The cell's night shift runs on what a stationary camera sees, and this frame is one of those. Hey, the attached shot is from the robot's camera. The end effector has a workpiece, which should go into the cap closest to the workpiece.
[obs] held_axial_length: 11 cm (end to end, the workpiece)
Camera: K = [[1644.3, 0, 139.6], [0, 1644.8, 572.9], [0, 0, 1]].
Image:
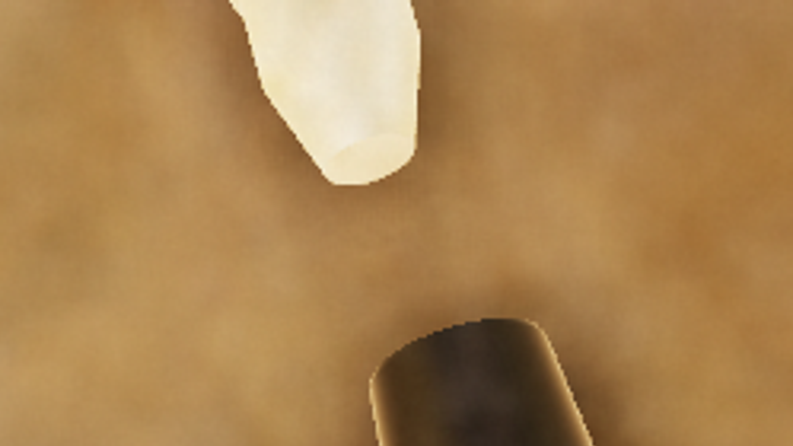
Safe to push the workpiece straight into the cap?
Not yet. Move the workpiece 2 mm right and 2 mm away from the camera. Then push it straight in.
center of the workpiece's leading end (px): (369, 160)
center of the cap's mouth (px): (456, 361)
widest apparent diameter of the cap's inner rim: 177 px
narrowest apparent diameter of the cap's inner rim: 60 px
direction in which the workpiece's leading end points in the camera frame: [0.22, 0.94, -0.27]
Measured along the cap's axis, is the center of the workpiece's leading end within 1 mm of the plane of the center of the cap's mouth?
no
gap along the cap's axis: 20 mm
